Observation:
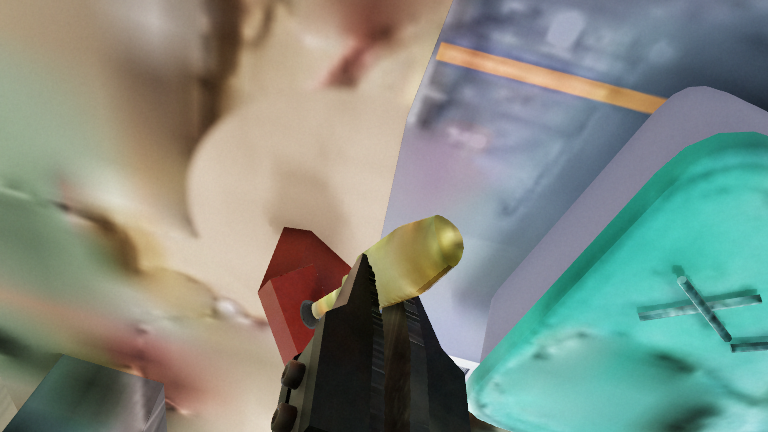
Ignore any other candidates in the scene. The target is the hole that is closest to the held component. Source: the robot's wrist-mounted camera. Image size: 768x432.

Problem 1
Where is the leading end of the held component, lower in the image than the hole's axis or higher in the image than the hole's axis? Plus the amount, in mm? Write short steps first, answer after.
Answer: Leading end at (316, 311), hole at (310, 314)
Gap along the axis ≈ 1.6 mm
Pushed straight in, it lands at (315, 311)
Its miss has a component of 2.7 px up in the image
Scale that way ≈ 2.52 px/mm
Offset = 2.7 / 2.52 = 1.1 mm
Final answer: Higher, 1.1 mm

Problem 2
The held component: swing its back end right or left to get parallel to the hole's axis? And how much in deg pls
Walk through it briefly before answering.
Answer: Leading end at (316, 311)
50 mm back along its center line: (351, 293)
If it were straight, that would be at (349, 296)
The difference has a component of 1.4 px right
At about 3.05 px/mm, that's 1.4 / 3.05 = 0.5 mm
Its back end leans asin(0.5 / 50) = 1° that way, so its leading end points left
Final answer: Left, 1°

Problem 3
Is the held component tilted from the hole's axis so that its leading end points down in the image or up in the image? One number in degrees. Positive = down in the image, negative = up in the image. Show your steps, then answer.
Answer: Leading end at (316, 311)
50 mm back along its center line: (351, 293)
If it were straight, that would be at (349, 296)
The difference has a component of 3.1 px up in the image
At about 3.17 px/mm, that's 3.1 / 3.17 = 1.0 mm
Its back end leans asin(1.0 / 50) = 1° that way, so its leading end points down in the image
Final answer: 1

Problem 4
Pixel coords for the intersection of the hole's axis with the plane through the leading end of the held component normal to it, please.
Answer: (311, 313)
